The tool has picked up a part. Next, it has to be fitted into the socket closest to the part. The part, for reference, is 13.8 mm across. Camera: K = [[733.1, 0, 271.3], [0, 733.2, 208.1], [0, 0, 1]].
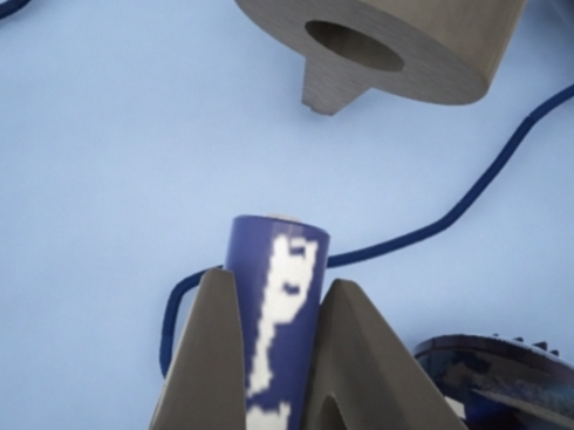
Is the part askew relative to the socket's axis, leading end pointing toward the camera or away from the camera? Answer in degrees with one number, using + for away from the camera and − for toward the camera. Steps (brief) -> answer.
If it were straight, the part would be seen about 89° from end-on
It's seen about 83° from end-on
Its back end leans 89 - 83 = 6° toward the camera, so its leading end points away from the camera
Answer: 6
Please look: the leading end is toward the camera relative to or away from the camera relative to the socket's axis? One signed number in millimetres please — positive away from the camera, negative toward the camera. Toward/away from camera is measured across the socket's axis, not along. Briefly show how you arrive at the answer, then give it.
Leading end at [283, 217], socket at [354, 47]
Gap along the axis ≈ 25.5 mm
Pushed straight in, it lands at [356, 50]
Its miss has a component of 2.0 px away from the camera
Scale that way ≈ 1.95 px/mm
Offset = 2.0 / 1.95 = 1.0 mm
Answer: 1.0
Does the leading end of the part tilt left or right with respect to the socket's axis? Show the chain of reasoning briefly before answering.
Leading end at [283, 217]
20 mm back along its center line: [257, 362]
If it were straight, that would be at [224, 349]
The difference has a component of 35.2 px right
At about 7.32 px/mm, that's 35.2 / 7.32 = 4.8 mm
Its back end leans asin(4.8 / 20) = 14° that way, so its leading end points left
Answer: Left
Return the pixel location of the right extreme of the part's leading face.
[332, 226]
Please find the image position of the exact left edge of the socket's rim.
[304, 25]
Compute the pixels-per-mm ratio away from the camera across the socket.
2.0
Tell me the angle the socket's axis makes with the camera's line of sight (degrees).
75°
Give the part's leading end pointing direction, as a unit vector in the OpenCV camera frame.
[0.17, -0.98, 0.13]
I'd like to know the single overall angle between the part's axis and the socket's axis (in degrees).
15°
